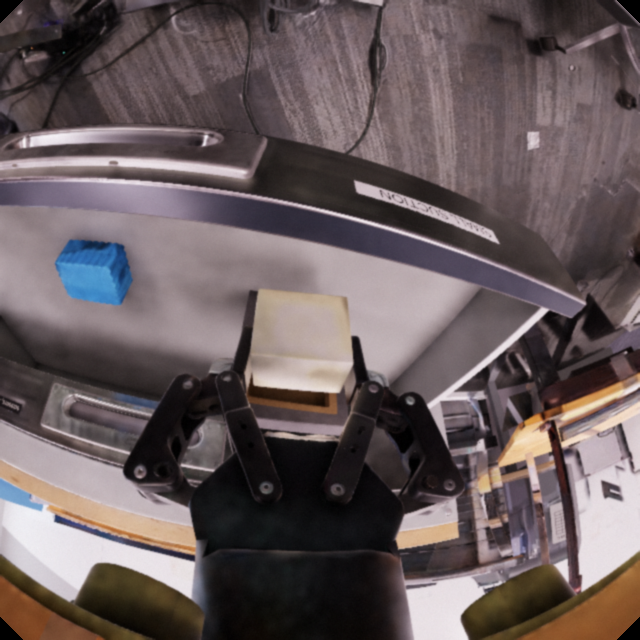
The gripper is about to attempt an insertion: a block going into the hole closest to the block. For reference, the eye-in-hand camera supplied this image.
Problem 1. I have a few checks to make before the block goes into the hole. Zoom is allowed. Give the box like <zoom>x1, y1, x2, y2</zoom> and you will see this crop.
<zoom>210, 300, 350, 440</zoom>
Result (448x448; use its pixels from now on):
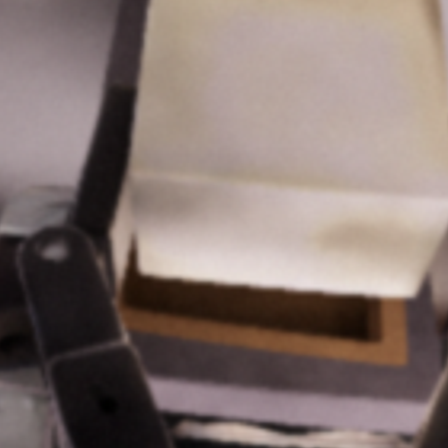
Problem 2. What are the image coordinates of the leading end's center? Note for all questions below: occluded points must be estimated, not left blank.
(280, 186)
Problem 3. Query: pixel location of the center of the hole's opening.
(258, 228)
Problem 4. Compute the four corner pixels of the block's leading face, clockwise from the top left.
(159, 81), (407, 103), (414, 299), (134, 280)
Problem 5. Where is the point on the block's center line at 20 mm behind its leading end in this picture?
(289, 135)
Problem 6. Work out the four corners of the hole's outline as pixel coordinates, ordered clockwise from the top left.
(144, 118), (378, 155), (382, 343), (117, 310)
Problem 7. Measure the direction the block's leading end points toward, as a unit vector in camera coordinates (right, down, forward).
[-0.15, 0.58, 0.80]
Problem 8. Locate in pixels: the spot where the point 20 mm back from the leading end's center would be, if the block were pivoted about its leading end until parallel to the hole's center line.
(302, 132)
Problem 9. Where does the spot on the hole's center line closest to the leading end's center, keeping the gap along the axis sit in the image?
(279, 175)
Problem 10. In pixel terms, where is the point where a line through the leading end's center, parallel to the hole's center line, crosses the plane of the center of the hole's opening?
(258, 238)
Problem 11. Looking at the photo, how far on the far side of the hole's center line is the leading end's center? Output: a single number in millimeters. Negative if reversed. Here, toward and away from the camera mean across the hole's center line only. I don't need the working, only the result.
-2.3
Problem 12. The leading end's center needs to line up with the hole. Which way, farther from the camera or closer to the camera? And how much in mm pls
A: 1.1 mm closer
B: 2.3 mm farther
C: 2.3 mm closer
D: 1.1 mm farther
B
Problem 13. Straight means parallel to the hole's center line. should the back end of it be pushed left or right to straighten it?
right
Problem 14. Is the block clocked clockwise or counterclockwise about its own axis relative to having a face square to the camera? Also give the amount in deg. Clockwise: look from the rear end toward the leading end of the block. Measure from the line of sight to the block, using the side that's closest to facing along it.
7 degrees counterclockwise
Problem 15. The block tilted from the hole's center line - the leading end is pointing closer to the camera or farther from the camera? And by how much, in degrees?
5 degrees farther
